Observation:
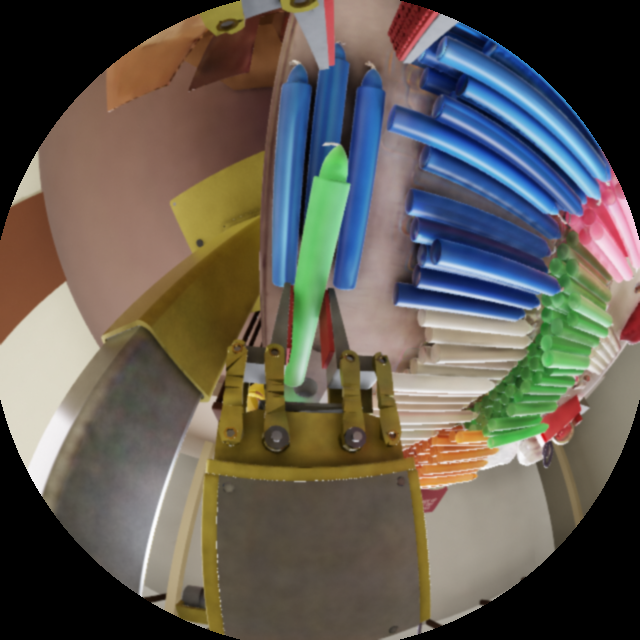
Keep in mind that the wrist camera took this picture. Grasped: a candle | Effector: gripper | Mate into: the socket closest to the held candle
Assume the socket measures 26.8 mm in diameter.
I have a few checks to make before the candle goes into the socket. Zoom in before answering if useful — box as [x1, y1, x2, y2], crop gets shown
[230, 310, 340, 420]
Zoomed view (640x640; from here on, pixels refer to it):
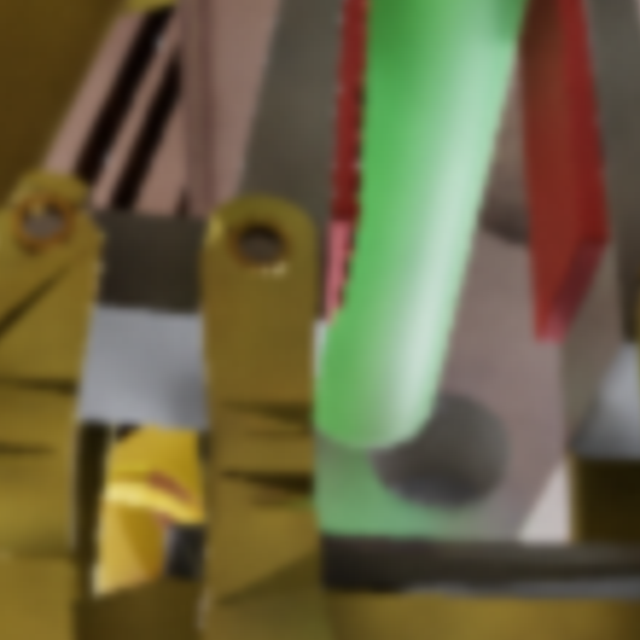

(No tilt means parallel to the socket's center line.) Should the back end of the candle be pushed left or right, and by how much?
Left, 5°

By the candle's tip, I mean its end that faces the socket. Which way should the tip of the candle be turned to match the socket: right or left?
Right

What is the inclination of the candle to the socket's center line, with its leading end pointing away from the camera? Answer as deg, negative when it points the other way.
-1

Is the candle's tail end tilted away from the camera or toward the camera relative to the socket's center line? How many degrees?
Away, 1°

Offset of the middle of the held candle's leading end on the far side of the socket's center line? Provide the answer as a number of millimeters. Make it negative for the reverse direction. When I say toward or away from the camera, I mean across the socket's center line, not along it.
-2
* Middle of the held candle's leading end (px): [365, 398]
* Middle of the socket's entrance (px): [439, 448]
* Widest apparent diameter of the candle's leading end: 131 px
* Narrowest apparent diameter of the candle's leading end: 100 px
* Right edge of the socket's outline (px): [512, 452]
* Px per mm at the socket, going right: 5.4
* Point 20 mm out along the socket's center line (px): [445, 381]
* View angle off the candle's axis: 39°
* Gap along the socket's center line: 16 mm
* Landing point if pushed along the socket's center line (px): [364, 451]
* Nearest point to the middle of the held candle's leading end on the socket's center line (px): [444, 395]
